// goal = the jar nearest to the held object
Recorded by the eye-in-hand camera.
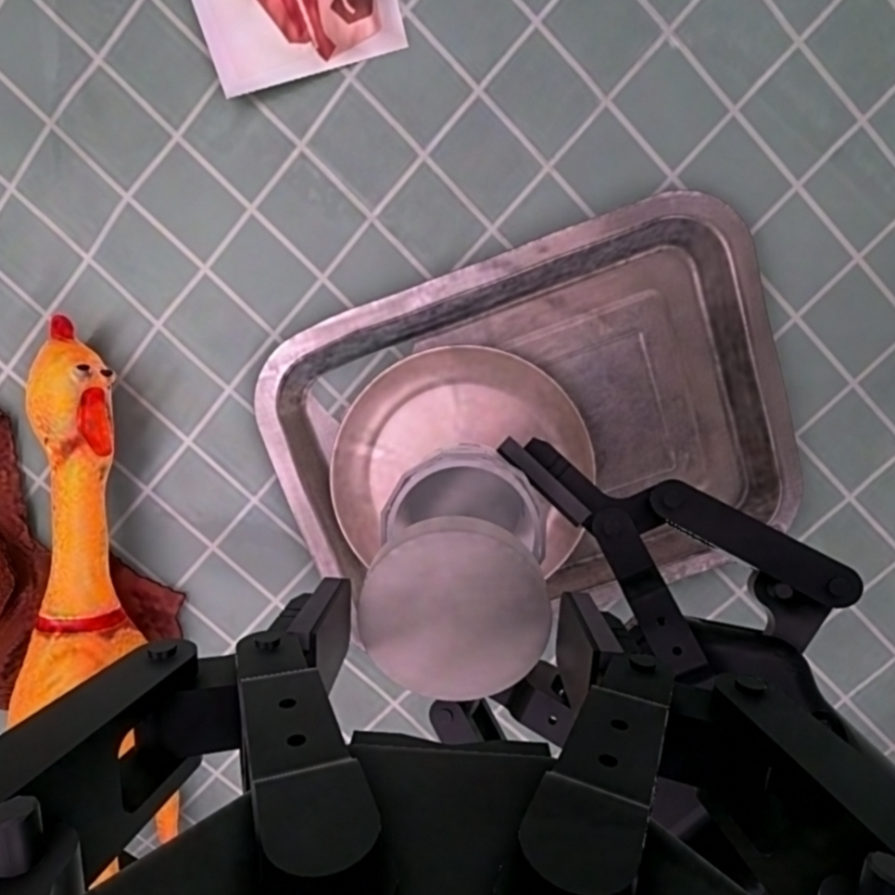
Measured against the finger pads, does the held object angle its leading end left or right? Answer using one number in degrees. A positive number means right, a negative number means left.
0
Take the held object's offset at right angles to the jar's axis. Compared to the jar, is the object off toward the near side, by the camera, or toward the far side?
Toward the far side, 18.4 mm.
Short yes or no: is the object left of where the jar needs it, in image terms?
Yes
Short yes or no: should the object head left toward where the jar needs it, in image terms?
No
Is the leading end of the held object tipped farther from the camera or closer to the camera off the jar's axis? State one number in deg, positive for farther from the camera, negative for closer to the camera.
-8
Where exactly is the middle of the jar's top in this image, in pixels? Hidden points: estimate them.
[463, 536]
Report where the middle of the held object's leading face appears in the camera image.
[460, 604]
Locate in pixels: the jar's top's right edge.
[541, 537]
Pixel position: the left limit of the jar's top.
[385, 536]
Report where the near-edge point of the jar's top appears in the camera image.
[463, 459]
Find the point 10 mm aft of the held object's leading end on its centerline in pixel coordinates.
[460, 623]
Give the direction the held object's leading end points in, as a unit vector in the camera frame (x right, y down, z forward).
[0.04, -0.35, 0.94]
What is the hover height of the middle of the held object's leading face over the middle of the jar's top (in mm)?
7.0 mm
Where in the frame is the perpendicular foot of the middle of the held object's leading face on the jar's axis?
[463, 543]
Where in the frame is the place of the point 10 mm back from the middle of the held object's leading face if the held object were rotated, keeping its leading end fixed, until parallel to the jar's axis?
[460, 618]
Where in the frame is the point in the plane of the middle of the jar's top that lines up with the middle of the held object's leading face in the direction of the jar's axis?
[460, 595]
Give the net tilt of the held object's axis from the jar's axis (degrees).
8 deg
